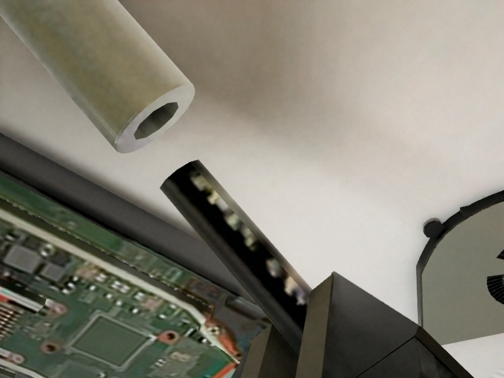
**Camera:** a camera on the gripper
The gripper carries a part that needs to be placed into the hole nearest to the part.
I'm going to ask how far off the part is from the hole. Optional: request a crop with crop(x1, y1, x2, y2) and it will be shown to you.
crop(60, 80, 350, 370)
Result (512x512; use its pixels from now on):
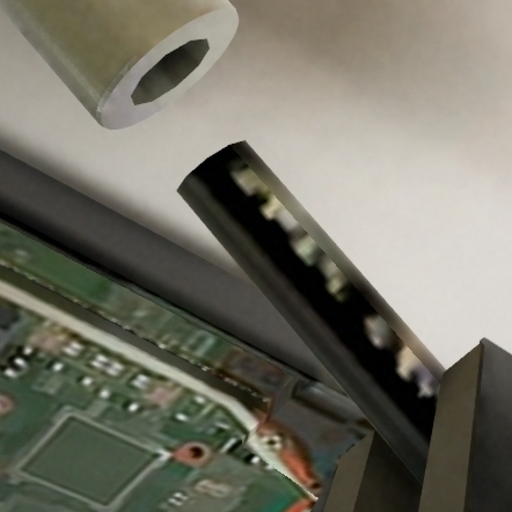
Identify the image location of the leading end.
(211, 165)
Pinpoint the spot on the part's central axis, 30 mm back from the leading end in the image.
(382, 363)
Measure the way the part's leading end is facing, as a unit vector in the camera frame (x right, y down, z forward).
[-0.66, -0.75, 0.09]
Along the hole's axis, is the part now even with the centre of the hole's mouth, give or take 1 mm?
no
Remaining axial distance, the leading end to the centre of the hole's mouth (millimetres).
11 mm
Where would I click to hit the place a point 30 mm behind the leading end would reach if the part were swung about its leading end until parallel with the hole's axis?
(383, 363)
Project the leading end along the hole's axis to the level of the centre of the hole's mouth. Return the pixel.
(151, 96)
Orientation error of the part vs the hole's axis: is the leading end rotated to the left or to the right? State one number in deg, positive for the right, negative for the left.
0
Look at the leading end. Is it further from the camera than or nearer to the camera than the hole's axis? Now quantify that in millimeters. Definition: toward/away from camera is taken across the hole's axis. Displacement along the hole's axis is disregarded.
further, 3 mm
